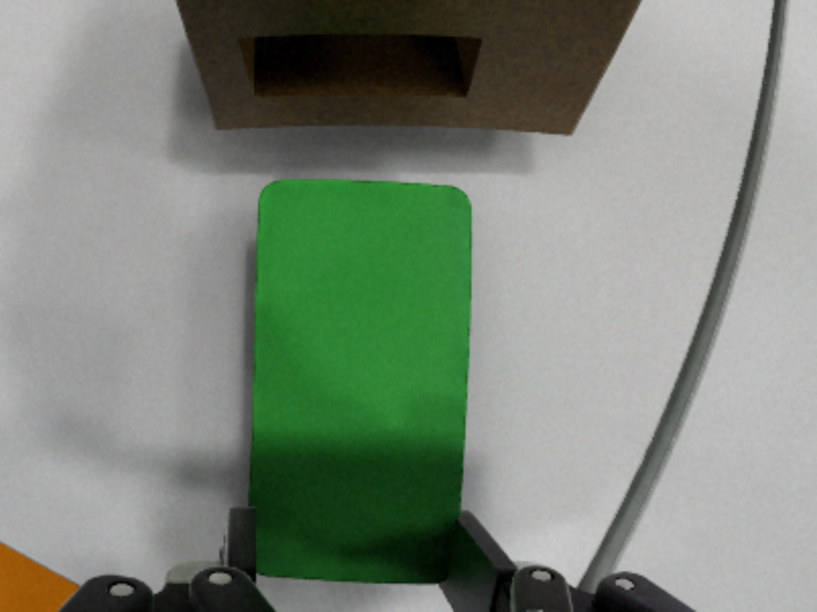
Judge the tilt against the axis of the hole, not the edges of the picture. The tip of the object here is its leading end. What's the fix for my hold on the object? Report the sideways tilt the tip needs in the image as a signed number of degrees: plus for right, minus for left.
-3°
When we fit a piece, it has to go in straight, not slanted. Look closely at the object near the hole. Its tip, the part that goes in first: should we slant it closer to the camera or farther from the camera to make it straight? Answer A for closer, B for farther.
B
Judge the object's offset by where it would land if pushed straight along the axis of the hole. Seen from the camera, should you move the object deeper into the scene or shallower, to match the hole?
Shallower
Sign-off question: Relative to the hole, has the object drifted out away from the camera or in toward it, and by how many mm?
Out away from the camera, 30.8 mm
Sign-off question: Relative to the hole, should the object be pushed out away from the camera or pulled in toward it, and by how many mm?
In toward the camera, 30.8 mm
